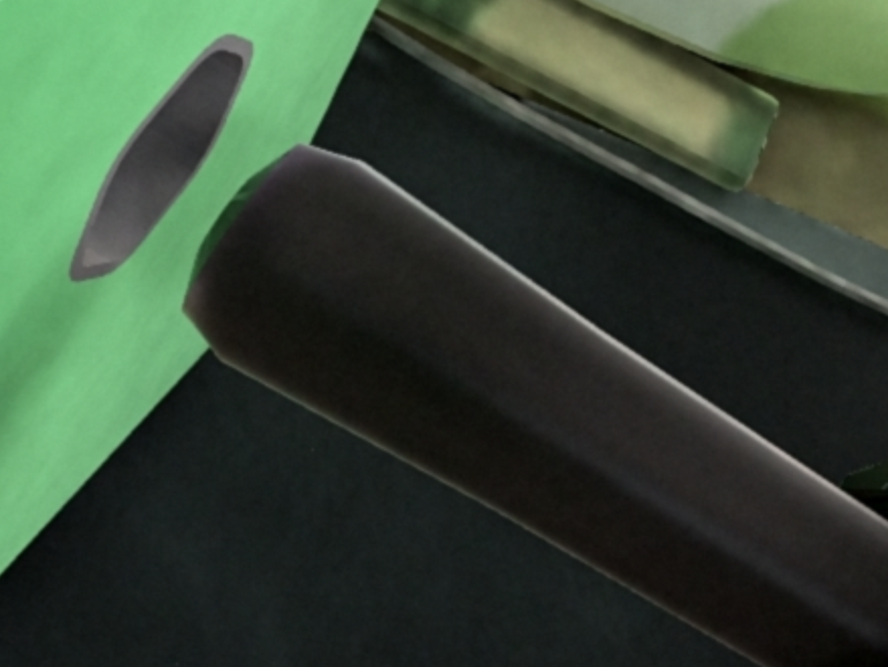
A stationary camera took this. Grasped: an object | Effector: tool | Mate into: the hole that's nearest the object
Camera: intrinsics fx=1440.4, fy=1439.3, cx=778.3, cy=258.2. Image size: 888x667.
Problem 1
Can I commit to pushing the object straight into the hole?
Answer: No. Swing the object's rear end 4.0° to the near side, pivoting on its leading end. Move the object 1.6 mm toward the top of the picture and 1.6 mm to the far side. Then push it straight in.

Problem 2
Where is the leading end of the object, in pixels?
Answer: [226, 216]

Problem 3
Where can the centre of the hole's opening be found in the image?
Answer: [166, 157]

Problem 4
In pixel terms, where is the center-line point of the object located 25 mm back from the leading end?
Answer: [496, 384]

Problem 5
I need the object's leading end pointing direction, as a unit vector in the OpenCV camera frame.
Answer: [-0.81, -0.55, -0.20]

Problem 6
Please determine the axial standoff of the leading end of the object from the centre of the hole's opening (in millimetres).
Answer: 6.6 mm

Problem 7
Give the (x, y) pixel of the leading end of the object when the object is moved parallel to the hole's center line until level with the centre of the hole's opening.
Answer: [150, 172]

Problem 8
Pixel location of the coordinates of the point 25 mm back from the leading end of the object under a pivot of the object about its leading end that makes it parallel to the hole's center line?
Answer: [503, 376]

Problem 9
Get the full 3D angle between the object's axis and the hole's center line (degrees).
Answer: 4.5°
